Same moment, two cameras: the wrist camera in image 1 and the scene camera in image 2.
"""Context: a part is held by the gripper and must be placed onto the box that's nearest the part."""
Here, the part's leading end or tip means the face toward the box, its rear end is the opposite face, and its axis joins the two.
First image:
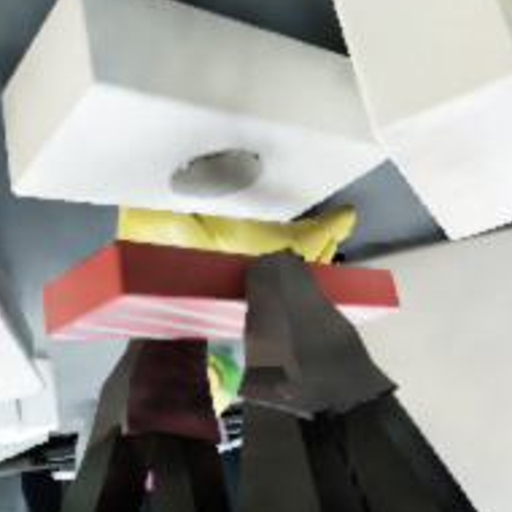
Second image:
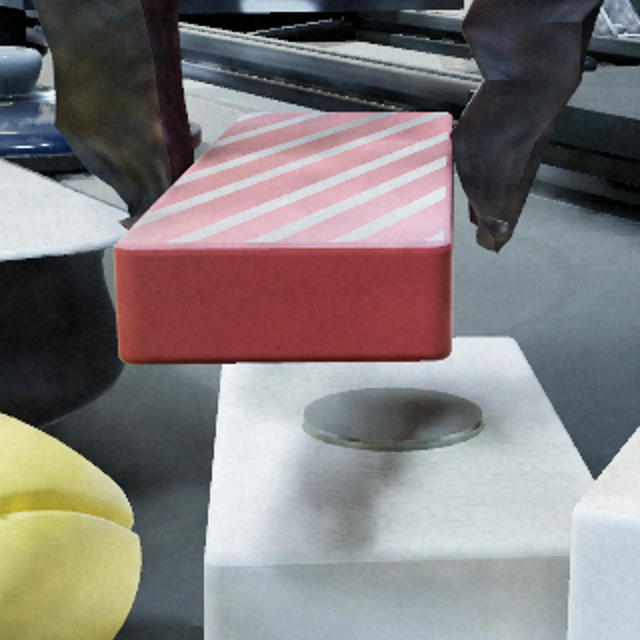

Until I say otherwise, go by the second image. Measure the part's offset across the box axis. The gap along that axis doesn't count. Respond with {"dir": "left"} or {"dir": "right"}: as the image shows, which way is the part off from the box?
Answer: {"dir": "left"}

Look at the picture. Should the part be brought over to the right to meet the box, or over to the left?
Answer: right

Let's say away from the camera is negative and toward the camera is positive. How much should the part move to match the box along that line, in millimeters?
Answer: -7 mm

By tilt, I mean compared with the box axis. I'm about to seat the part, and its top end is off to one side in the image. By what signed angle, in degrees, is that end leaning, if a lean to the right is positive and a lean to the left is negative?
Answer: -1.7°

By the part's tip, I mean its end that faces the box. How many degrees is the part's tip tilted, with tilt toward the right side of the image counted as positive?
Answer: 1.7°
